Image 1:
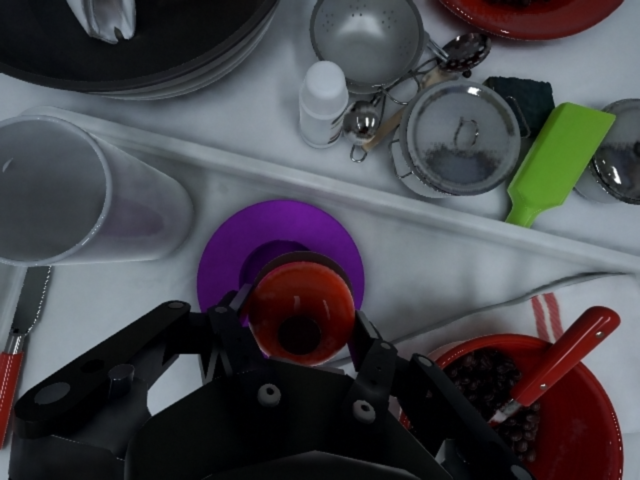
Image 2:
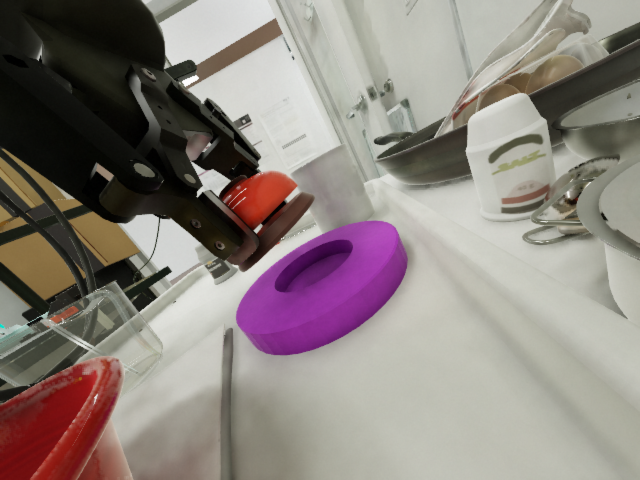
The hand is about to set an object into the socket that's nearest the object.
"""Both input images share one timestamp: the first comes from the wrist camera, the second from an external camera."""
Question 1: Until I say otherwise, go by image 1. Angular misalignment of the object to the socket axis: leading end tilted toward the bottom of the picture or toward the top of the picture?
Up
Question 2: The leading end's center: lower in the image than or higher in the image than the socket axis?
Lower
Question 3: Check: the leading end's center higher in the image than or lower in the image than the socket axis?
Lower
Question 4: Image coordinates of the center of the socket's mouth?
(281, 282)
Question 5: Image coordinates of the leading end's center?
(303, 299)
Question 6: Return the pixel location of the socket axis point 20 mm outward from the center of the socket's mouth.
(279, 285)
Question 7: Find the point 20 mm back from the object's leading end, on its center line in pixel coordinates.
(301, 314)
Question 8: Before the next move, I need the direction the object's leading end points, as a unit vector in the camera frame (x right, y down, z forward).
[-0.03, -0.23, 0.97]
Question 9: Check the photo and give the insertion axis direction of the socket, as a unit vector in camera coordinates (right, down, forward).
[-0.05, 0.05, 1.00]
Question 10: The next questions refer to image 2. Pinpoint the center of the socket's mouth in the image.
(312, 263)
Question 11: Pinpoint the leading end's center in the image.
(279, 233)
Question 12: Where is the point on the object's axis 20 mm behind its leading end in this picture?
(258, 213)
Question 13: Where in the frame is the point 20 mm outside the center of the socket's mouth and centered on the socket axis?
(301, 243)
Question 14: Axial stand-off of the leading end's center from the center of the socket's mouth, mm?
38.2 mm
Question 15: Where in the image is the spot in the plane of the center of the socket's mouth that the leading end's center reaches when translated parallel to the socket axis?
(306, 276)
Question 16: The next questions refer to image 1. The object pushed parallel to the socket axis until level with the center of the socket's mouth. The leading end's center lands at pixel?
(304, 290)
